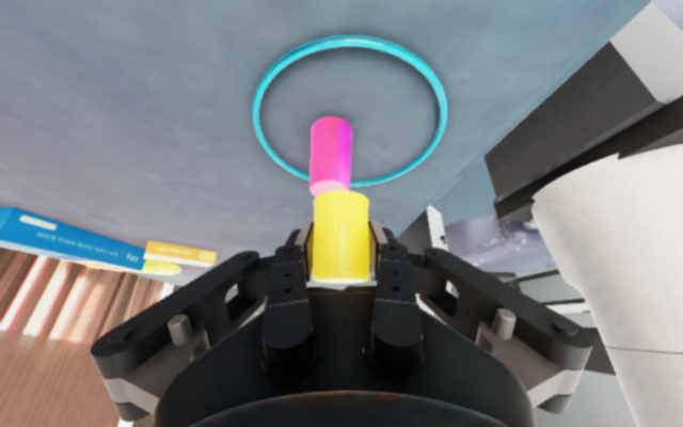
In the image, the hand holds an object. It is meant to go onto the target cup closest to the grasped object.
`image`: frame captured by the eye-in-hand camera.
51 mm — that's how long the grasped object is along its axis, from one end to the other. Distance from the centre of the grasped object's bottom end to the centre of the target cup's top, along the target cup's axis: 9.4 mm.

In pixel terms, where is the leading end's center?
[341, 202]

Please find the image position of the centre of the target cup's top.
[329, 191]

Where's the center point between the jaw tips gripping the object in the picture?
[341, 238]

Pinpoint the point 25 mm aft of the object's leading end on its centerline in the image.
[340, 238]

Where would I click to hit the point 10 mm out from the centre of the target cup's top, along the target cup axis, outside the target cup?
[329, 204]

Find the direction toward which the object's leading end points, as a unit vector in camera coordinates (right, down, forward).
[0.00, -0.93, 0.36]

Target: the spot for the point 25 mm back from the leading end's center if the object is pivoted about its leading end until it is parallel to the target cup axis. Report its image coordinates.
[340, 237]

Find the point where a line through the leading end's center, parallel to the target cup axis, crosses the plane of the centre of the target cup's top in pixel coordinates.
[341, 190]

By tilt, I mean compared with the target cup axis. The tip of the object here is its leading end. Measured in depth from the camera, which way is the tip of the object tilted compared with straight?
Toward the camera

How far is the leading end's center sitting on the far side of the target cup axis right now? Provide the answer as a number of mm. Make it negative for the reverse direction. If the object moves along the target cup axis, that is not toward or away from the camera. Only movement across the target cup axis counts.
-2

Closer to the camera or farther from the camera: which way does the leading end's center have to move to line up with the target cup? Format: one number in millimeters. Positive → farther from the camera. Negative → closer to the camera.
2

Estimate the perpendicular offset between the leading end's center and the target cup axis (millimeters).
8
